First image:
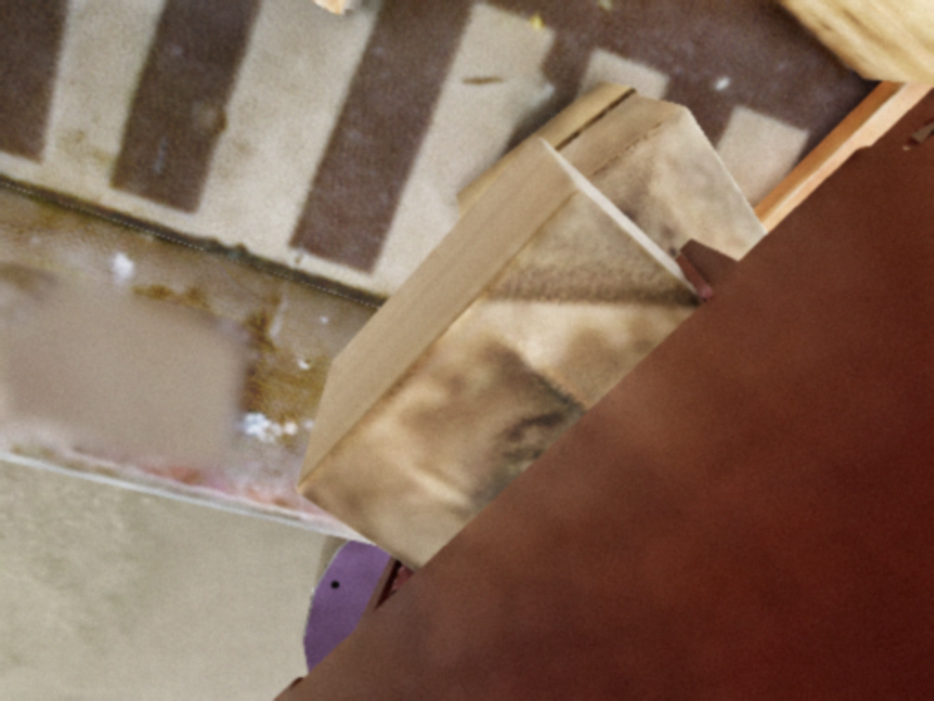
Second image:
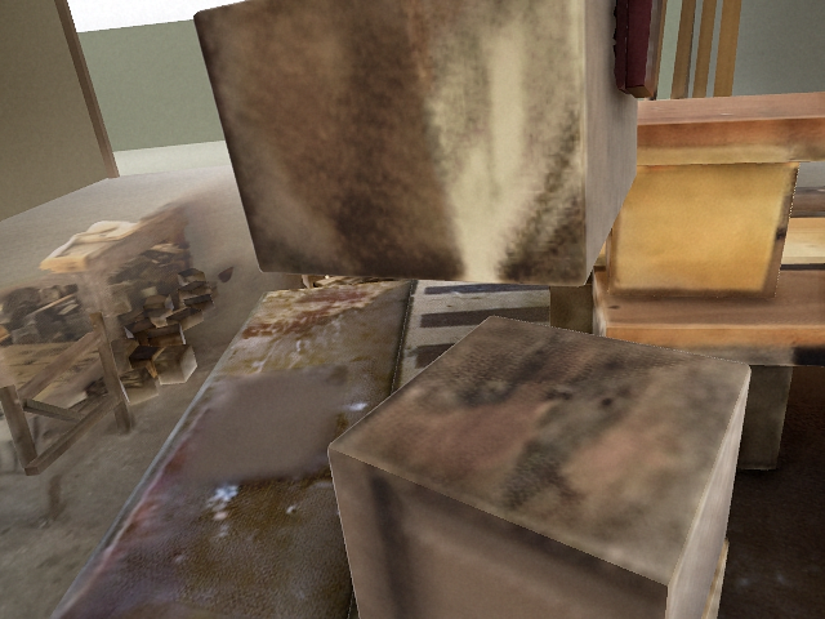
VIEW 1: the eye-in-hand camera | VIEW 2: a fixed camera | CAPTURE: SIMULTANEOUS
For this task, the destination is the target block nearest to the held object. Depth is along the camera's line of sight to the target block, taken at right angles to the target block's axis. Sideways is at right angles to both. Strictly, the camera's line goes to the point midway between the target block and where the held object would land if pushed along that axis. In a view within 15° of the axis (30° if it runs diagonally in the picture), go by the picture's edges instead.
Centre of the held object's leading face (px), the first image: (547, 354)
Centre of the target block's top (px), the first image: (649, 291)
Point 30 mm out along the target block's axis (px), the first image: (676, 322)
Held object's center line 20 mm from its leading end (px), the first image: (558, 387)
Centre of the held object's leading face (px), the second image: (466, 222)
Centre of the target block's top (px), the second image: (548, 401)
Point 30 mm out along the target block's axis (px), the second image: (548, 296)
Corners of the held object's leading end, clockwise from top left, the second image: (257, 275), (404, 187), (636, 178), (585, 290)
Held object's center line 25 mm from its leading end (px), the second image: (457, 134)
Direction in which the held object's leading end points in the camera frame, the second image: [0.14, 0.90, 0.41]
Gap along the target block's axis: 40.2 mm
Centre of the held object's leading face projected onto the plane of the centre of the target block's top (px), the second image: (474, 344)
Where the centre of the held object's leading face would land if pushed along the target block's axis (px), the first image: (531, 308)
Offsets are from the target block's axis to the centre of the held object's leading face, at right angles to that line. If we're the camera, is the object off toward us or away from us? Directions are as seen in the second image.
away from us
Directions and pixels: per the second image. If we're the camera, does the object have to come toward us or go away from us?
toward us
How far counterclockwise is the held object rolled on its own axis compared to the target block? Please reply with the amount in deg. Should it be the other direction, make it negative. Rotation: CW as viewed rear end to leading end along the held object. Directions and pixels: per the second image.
11
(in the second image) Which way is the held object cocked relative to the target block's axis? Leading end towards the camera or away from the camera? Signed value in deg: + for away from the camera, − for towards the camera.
1
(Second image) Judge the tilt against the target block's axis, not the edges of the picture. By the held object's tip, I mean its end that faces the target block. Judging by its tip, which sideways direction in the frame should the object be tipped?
Left
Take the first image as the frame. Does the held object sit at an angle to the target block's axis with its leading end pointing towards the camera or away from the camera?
Towards
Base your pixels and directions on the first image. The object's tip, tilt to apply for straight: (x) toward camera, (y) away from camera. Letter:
y
